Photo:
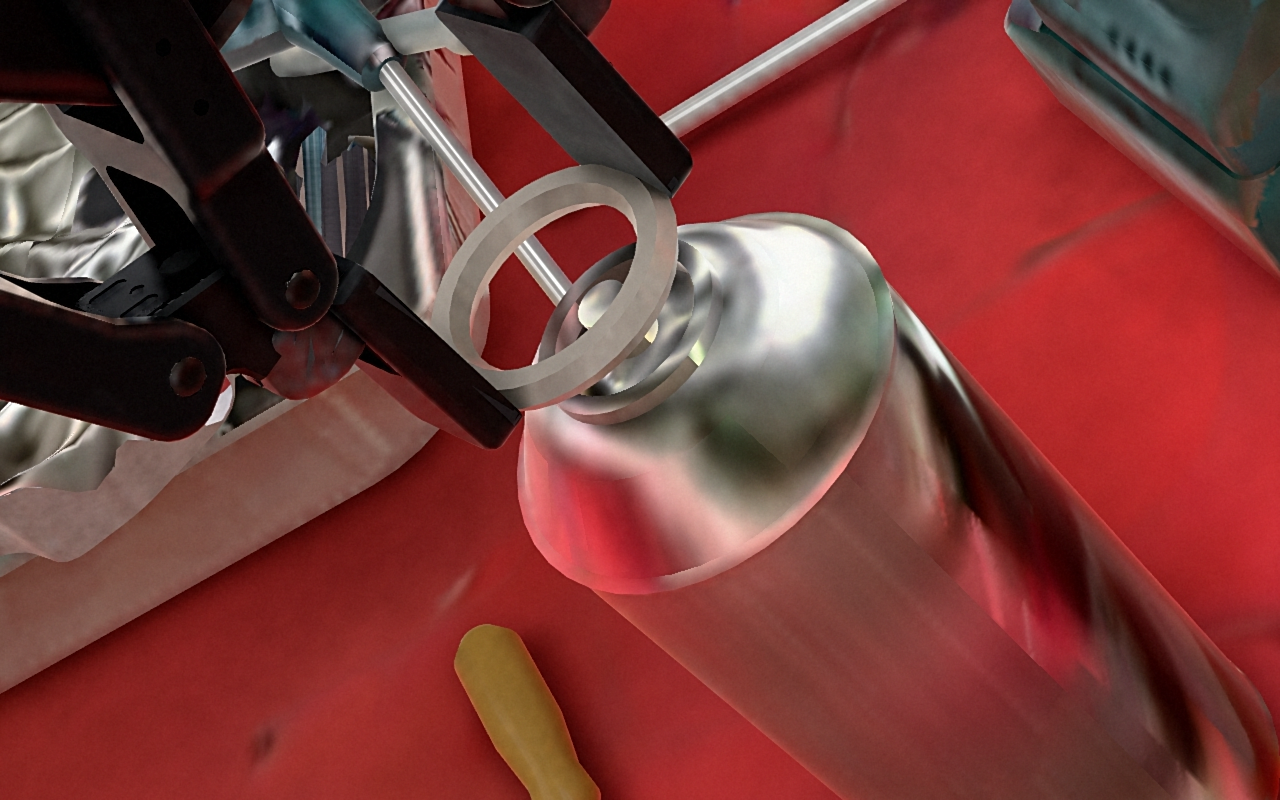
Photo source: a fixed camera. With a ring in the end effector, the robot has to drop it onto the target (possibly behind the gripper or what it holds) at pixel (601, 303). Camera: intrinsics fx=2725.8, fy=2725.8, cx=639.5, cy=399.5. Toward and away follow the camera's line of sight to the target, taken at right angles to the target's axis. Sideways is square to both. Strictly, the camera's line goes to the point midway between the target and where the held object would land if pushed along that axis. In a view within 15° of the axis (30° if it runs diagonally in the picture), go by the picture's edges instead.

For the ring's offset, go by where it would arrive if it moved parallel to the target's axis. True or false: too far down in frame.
True
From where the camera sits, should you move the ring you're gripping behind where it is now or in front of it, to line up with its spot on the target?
In front
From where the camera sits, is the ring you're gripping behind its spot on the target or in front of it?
Behind
